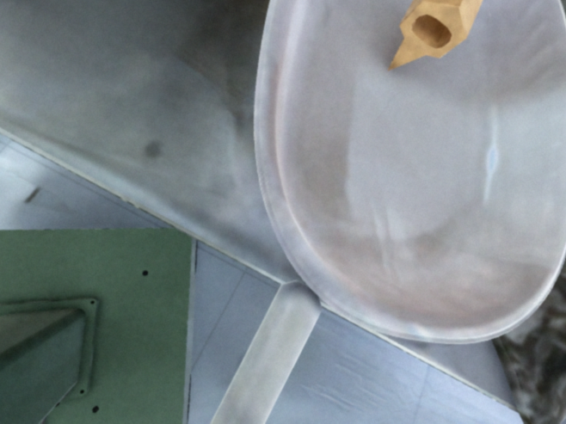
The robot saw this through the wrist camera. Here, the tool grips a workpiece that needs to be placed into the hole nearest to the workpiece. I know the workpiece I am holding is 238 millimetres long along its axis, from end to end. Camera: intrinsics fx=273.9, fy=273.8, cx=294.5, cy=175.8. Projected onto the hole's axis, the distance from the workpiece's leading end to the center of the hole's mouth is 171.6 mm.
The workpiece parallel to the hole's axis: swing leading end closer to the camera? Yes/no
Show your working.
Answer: Leading end at (307, 286)
50 mm back along its center line: (249, 397)
If it were straight, that would be at (251, 400)
The difference has a component of 1.3 px farther from the camera
At about 1.02 px/mm, that's 1.3 / 1.02 = 1.3 mm
Its rear end leans asin(1.3 / 50) = 1° that way, so its leading end points closer to the camera
Answer: no

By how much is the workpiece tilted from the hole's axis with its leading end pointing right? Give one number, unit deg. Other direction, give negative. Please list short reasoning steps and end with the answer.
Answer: Leading end at (307, 286)
50 mm back along its center line: (249, 397)
If it were straight, that would be at (251, 400)
The difference has a component of 2.7 px left
At about 2.48 px/mm, that's 2.7 / 2.48 = 1.1 mm
Its rear end leans asin(1.1 / 50) = 1° that way, so its leading end points right
Answer: +1

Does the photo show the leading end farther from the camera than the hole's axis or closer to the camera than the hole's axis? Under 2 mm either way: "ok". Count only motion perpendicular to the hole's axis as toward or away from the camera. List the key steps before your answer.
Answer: Leading end at (307, 286), hole at (431, 31)
Gap along the axis ≈ 171.6 mm
Pushed straight in, it lands at (426, 41)
Its miss has a component of 11.2 px farther from the camera
Scale that way ≈ 1.44 px/mm
Offset = 11.2 / 1.44 = 7.8 mm
Answer: farther

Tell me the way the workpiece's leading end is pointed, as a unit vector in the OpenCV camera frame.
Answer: [0.49, -0.82, 0.28]

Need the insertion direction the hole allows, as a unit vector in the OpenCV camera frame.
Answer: [0.48, -0.82, 0.31]
